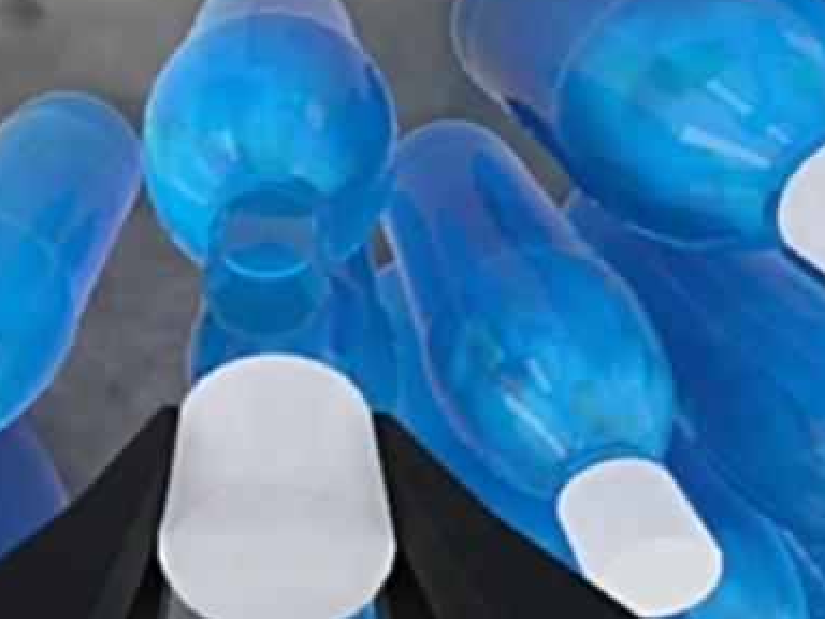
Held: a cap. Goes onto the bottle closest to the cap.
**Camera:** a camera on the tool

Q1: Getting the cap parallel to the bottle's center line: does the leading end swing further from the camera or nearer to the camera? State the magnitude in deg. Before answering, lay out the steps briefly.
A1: If it were straight, the cap would be seen about 42° from end-on
It's seen about 42° from end-on
Its rear end leans 42 - 42 = 0°
Final answer: 0°
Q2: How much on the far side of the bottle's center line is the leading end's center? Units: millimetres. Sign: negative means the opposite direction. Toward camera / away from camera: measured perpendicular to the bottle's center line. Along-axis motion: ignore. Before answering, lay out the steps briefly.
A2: Leading end at (274, 433), bottle at (265, 291)
Gap along the axis ≈ 34.1 mm
Pushed straight on, it lands at (275, 315)
Its miss has a component of 24.1 px further from the camera
Scale that way ≈ 4.28 px/mm
Offset = 24.1 / 4.28 = 5.6 mm
Final answer: +5.6
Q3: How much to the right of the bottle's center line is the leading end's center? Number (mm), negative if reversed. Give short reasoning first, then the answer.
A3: Leading end at (274, 433), bottle at (265, 291)
Gap along the axis ≈ 34.1 mm
Pushed straight on, it lands at (275, 315)
Its miss has a component of 10.1 px to the right
Scale that way ≈ 5.03 px/mm
Offset = 10.1 / 5.03 = 2.0 mm
Final answer: +2.0
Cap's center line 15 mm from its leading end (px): (275, 509)
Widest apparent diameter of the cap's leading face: 195 px
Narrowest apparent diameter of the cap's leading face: 149 px
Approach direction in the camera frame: [0.02, -0.46, 0.89]
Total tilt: 1°
